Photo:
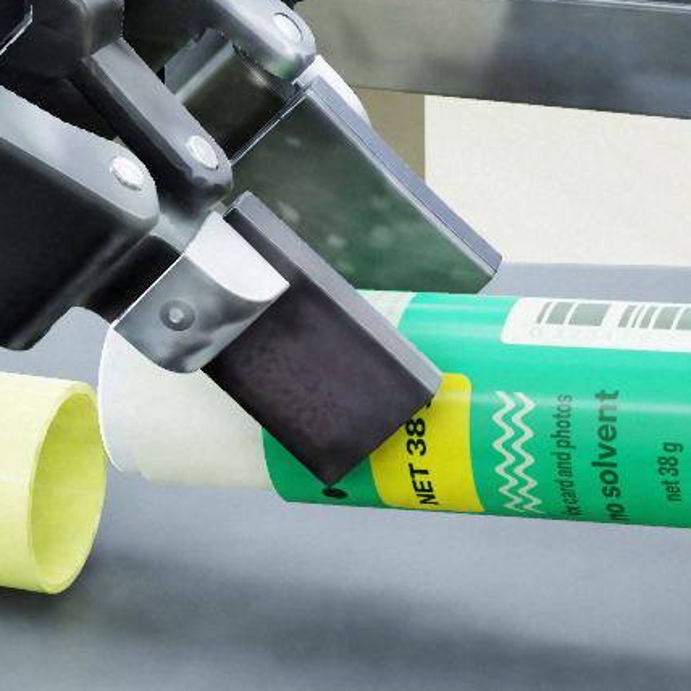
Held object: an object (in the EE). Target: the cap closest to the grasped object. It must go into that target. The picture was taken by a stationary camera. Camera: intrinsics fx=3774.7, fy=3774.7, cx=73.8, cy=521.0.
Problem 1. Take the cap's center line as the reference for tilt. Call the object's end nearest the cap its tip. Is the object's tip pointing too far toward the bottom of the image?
Yes
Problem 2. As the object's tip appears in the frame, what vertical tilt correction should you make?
Tip tilted up
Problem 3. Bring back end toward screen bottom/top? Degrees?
Toward screen bottom, 4°
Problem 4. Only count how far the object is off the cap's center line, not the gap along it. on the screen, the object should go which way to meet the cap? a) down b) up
a
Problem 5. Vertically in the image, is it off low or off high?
High
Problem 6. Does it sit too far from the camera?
No.
